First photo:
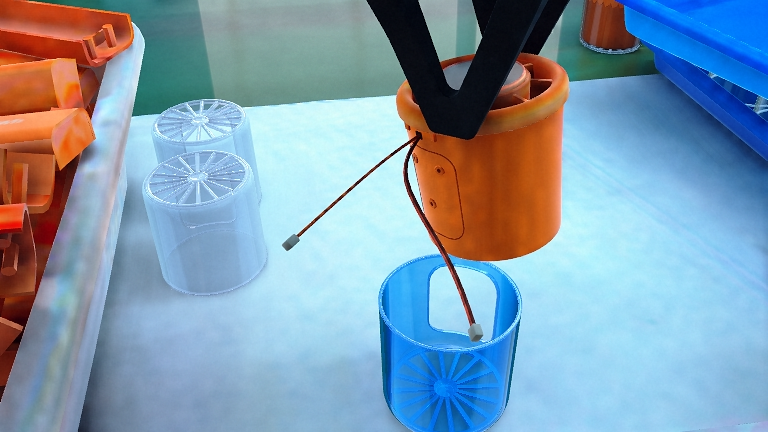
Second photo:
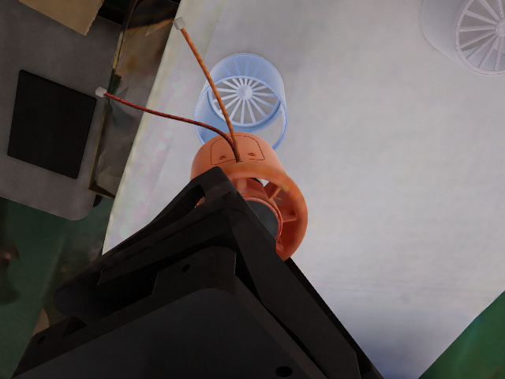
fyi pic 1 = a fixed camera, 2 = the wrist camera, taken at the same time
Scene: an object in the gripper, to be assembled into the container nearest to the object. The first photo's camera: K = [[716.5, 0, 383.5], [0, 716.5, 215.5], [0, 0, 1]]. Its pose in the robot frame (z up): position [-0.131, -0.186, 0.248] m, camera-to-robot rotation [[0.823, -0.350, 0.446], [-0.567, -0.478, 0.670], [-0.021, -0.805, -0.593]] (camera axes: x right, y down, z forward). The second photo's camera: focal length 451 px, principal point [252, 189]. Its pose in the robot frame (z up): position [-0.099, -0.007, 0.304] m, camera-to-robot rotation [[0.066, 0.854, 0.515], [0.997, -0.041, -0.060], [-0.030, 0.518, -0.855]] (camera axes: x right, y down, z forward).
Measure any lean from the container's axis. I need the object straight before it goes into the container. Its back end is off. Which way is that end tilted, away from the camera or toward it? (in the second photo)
Toward the camera.
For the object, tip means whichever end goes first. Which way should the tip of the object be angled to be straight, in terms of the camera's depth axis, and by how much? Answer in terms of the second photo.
Toward the camera, 5°
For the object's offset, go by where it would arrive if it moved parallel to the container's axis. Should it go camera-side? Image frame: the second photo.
Yes.
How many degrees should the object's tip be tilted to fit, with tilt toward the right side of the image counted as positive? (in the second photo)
7°
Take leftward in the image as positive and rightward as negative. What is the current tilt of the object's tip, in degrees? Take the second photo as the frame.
7°
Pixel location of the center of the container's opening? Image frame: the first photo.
[449, 298]
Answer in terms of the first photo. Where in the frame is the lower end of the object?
[493, 223]
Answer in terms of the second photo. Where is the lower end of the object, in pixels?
[235, 173]
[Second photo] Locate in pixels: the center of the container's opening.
[240, 122]
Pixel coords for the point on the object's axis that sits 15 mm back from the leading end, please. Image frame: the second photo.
[237, 185]
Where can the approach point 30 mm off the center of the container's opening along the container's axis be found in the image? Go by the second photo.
[237, 144]
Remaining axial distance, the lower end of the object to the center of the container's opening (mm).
30.6 mm
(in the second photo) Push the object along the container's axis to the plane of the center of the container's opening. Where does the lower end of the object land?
[238, 149]
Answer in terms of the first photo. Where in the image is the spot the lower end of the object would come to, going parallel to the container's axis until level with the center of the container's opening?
[488, 284]
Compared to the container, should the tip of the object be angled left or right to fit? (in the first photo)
Left.
